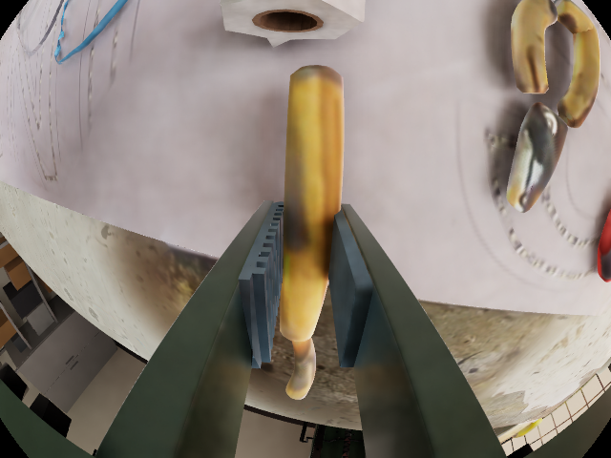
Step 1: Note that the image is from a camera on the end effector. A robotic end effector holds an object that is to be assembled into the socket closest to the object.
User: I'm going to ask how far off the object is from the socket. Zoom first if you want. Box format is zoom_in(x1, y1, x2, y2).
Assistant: zoom_in(170, 0, 510, 340)
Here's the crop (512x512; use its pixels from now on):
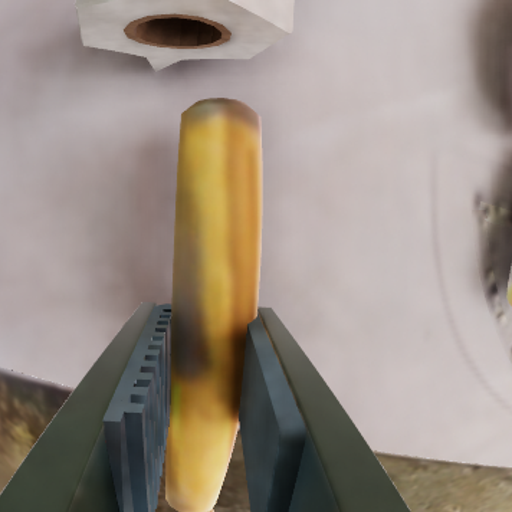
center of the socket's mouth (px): (177,33)
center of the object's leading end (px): (222,105)
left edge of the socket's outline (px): (133,33)
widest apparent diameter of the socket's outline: 89 px
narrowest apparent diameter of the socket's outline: 28 px
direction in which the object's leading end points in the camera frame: [0.07, -0.94, -0.34]
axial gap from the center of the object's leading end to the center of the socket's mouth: 15.1 mm
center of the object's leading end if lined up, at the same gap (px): (172,101)
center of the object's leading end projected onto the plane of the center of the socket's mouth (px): (228,38)
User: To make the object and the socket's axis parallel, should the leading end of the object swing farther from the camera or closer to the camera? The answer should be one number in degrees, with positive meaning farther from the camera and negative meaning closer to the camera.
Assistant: -7
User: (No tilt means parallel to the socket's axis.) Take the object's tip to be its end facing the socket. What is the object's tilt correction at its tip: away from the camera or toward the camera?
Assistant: The tip needs 7° toward the camera.
